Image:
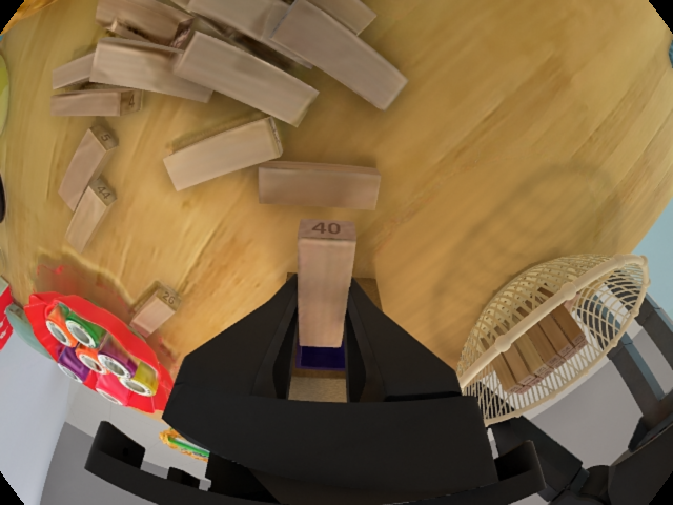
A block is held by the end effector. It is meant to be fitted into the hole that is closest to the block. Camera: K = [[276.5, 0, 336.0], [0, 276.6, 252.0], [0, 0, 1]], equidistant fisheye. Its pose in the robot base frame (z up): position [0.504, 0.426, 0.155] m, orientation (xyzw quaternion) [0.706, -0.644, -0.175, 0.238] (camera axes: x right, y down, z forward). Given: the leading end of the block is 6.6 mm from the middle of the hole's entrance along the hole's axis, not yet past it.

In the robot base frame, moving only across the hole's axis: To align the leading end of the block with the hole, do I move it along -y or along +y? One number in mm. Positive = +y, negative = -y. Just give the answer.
-2.8
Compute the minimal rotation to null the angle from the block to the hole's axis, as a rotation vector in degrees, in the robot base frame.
[0, 1, -2]
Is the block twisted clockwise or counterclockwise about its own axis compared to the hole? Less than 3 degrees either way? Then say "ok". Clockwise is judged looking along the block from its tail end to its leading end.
ok
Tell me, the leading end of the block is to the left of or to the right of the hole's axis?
left
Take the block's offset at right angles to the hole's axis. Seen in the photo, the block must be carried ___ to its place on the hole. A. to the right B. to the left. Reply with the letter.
A
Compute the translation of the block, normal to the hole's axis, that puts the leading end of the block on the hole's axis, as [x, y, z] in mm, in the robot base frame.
[0.0, -2.8, 6.4]
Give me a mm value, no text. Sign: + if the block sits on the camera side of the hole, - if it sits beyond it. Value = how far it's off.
-6.0
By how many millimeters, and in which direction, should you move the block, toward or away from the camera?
6.0 mm toward the camera
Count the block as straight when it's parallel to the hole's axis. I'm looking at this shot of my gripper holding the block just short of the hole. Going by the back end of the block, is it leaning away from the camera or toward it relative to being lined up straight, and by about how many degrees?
Toward the camera, 2°
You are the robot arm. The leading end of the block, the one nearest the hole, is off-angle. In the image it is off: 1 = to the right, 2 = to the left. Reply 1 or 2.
1
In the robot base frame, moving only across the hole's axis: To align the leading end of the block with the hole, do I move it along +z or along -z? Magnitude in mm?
+z, 6.4 mm
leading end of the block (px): [320, 336]
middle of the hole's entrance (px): [325, 353]
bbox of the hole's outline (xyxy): [299, 339, 350, 368]
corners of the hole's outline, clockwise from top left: [301, 339], [348, 341], [350, 368], [299, 366]
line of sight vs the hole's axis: 35 degrees
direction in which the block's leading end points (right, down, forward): [-0.08, 0.81, 0.58]
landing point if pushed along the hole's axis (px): [319, 344]
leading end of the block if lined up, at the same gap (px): [326, 346]
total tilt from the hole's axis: 2 degrees
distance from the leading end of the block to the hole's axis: 7.0 mm
